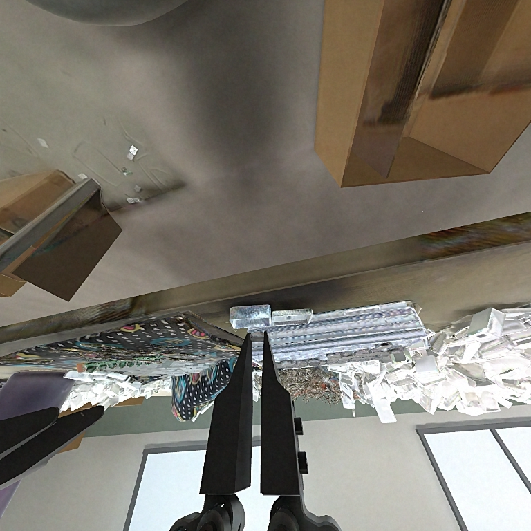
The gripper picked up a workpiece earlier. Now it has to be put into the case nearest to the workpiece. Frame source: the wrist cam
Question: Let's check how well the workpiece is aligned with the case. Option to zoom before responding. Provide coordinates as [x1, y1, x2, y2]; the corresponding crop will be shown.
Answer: [200, 270, 310, 380]
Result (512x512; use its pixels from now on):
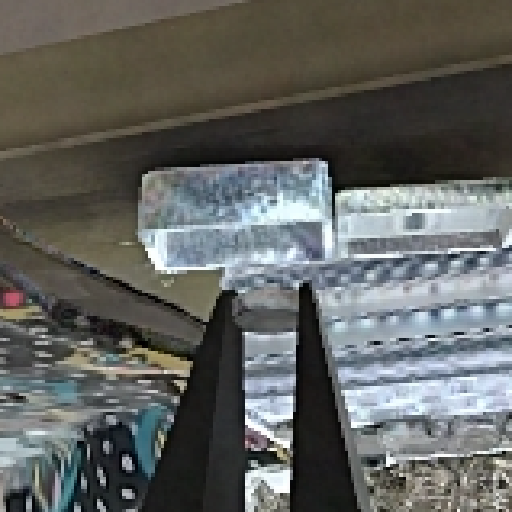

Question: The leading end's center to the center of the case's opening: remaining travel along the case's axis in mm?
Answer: 8.7 mm

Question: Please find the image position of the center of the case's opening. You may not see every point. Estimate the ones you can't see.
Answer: [240, 246]

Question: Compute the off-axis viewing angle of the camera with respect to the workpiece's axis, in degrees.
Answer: 72°

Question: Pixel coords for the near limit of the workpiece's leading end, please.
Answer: [273, 283]

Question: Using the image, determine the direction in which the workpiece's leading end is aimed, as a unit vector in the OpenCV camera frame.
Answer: [-0.05, -0.76, 0.65]

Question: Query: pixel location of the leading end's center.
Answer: [272, 297]

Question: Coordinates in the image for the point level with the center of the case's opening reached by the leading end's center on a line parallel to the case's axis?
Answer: [270, 234]

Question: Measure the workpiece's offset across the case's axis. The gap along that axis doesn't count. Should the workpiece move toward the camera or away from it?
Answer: away

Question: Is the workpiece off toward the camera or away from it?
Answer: toward

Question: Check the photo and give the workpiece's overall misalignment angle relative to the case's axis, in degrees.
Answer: 2°
